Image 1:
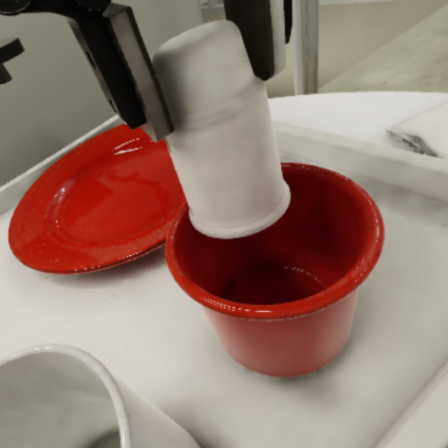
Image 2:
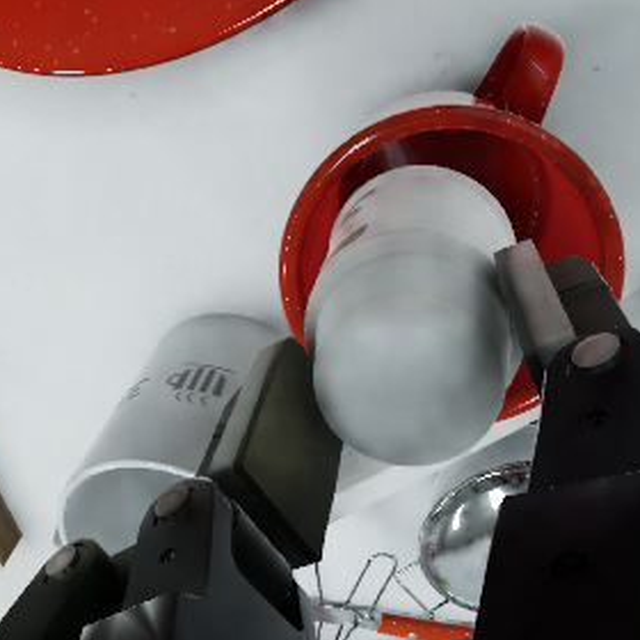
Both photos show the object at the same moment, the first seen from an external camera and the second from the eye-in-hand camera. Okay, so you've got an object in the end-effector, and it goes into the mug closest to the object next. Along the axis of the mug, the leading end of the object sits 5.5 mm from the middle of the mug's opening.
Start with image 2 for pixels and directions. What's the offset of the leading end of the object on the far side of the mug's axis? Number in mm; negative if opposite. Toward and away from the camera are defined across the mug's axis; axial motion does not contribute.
-10.7
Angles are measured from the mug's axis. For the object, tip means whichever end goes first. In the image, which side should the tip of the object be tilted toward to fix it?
Left
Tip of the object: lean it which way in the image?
Left
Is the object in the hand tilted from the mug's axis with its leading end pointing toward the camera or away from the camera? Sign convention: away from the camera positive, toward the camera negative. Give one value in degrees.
+3.8
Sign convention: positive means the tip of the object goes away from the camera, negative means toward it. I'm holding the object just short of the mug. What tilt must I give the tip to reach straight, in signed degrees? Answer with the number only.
-3.8
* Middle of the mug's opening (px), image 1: (261, 223)
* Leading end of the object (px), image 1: (237, 204)
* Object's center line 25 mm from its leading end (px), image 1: (224, 157)
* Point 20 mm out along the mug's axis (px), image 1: (255, 188)
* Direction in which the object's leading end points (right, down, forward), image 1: [0.34, 0.70, 0.63]
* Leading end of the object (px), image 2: (422, 256)
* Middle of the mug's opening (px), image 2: (453, 286)
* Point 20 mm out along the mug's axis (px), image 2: (457, 320)
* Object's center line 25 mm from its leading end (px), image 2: (419, 291)
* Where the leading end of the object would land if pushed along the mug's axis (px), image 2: (423, 248)
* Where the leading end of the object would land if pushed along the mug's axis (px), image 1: (240, 213)
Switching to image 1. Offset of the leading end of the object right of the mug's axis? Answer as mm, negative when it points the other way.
-8.6
